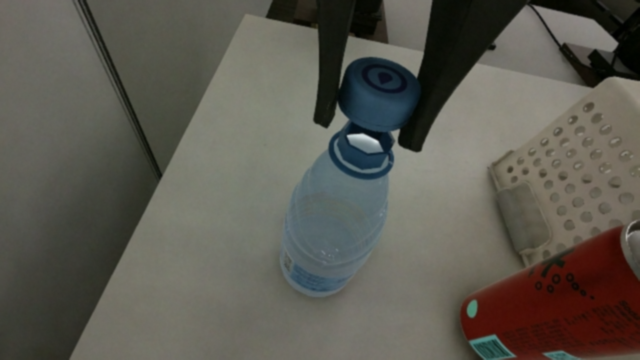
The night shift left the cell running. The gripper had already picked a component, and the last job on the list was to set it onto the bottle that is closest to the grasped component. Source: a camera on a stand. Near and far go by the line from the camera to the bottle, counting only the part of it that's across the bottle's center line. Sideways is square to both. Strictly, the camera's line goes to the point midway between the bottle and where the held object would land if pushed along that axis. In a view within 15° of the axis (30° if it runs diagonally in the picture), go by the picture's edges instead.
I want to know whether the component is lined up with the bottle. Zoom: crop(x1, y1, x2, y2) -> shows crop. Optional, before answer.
crop(290, 50, 410, 170)
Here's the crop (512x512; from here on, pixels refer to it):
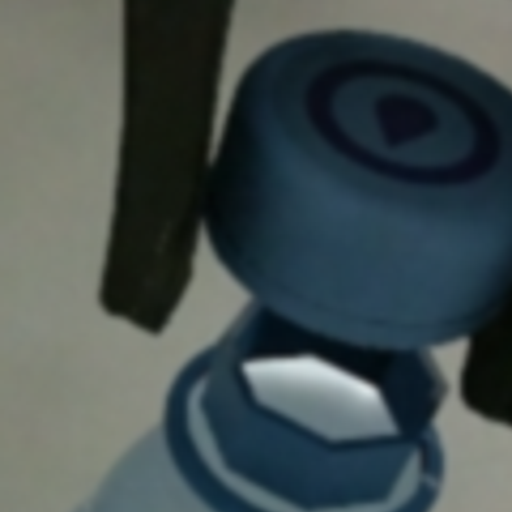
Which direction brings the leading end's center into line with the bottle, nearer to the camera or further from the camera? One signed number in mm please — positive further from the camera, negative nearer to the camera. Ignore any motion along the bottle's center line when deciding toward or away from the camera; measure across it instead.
-1.2
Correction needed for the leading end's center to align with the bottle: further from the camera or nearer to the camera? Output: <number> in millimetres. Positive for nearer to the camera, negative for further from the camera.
1.2
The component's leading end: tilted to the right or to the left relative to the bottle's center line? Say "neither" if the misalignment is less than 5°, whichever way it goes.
neither
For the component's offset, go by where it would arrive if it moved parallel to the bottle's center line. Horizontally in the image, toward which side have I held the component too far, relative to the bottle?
The left.
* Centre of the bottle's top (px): [335, 363]
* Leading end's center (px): [356, 236]
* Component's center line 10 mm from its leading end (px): [390, 151]
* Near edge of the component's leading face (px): [314, 333]
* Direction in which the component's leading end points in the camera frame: [-0.17, 0.58, 0.79]
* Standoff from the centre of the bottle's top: 15.0 mm
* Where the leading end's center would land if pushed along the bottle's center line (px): [312, 346]
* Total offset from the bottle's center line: 3.2 mm
